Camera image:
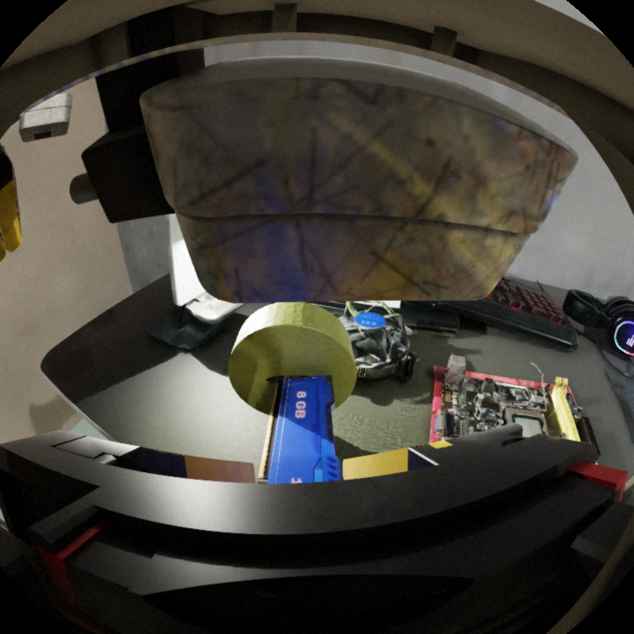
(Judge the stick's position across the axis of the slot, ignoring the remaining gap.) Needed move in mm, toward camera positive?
-7.8 mm
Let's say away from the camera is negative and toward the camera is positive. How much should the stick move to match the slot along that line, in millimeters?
-7.8 mm
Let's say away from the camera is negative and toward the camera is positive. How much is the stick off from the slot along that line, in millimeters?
+7.8 mm
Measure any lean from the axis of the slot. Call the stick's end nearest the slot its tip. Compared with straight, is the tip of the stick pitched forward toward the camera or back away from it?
The tip is pitched back away from the camera.
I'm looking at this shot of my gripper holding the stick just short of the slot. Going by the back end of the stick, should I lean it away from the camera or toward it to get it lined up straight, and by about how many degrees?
Away from the camera, 11°
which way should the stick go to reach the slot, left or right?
left
